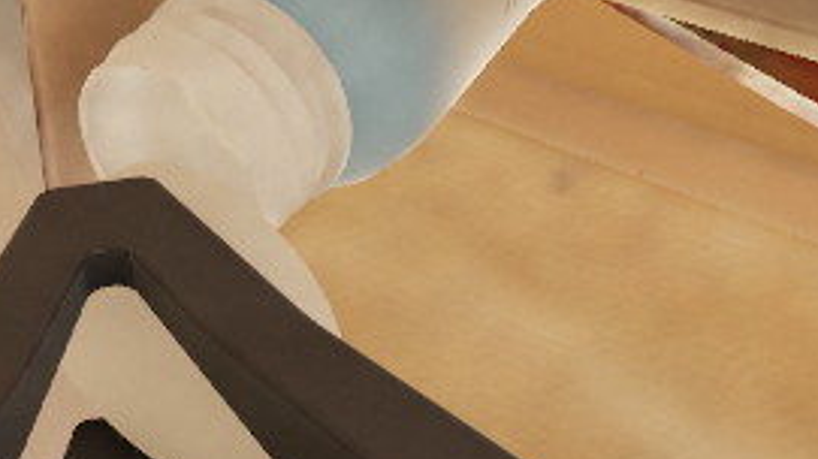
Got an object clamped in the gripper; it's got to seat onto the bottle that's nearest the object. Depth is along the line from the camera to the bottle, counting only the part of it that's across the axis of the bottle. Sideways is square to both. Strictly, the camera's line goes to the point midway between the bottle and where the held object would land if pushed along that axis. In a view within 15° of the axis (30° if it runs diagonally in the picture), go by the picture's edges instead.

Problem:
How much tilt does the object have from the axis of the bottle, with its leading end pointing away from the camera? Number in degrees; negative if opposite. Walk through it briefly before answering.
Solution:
If it were straight, the object would be seen about 56° from end-on
It's seen about 58° from end-on
Its tail end leans 58 - 56 = 2° further from the camera, so its leading end points nearer to the camera
Final answer: -2

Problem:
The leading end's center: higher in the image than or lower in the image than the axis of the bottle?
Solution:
lower

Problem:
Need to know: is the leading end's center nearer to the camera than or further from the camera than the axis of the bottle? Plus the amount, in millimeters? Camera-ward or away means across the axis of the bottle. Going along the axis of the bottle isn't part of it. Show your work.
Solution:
Leading end at (210, 294), bottle at (164, 163)
Gap along the axis ≈ 16.9 mm
Pushed straight on, it lands at (283, 223)
Its miss has a component of 47.0 px nearer to the camera
Scale that way ≈ 4.24 px/mm
Offset = 47.0 / 4.24 = 11.1 mm
Final answer: 11.1 mm nearer
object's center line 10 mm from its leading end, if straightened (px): (163, 341)
